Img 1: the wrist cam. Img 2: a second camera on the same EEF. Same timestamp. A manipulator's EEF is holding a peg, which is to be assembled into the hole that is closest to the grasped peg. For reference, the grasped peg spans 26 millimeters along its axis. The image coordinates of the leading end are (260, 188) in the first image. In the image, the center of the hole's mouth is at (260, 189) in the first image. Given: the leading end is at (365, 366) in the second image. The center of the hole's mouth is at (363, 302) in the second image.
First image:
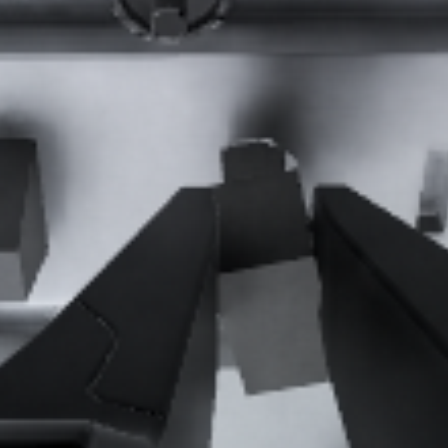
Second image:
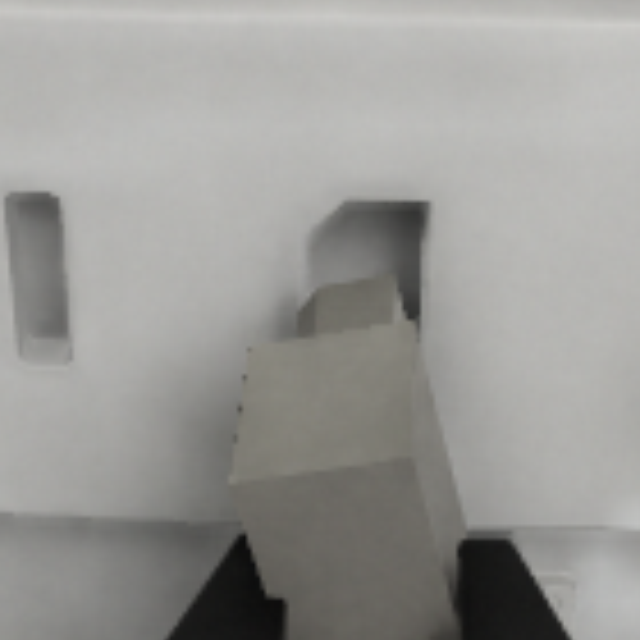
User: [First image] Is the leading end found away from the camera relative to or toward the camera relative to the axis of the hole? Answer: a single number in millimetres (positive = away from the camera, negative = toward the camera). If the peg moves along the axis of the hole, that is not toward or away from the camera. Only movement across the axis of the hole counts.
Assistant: -4
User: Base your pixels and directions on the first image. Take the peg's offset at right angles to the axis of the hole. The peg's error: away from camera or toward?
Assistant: Toward the camera.
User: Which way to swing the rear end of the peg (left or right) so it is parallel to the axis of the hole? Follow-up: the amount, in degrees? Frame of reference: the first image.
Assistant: 1.1° left
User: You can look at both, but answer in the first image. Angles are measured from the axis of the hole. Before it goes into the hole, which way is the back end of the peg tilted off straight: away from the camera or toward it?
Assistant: The back end is tilted 1.6° toward the camera.
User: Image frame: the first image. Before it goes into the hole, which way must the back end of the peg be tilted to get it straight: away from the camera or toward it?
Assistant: The back end must be tilted 1.6° away from the camera.
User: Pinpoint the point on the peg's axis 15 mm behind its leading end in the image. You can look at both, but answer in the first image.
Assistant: (270, 263)
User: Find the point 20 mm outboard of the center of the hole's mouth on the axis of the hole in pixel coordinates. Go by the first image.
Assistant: (270, 292)
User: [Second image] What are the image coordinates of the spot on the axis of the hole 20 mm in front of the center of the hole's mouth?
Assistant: (359, 449)
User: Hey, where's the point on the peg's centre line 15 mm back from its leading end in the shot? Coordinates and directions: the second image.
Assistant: (359, 485)
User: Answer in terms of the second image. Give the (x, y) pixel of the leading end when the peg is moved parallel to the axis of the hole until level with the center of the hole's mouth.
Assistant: (366, 339)
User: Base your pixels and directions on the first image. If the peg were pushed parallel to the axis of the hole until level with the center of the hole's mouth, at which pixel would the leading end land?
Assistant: (259, 170)
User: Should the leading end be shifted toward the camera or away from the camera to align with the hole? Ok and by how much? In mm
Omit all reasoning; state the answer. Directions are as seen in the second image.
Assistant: 4 mm toward
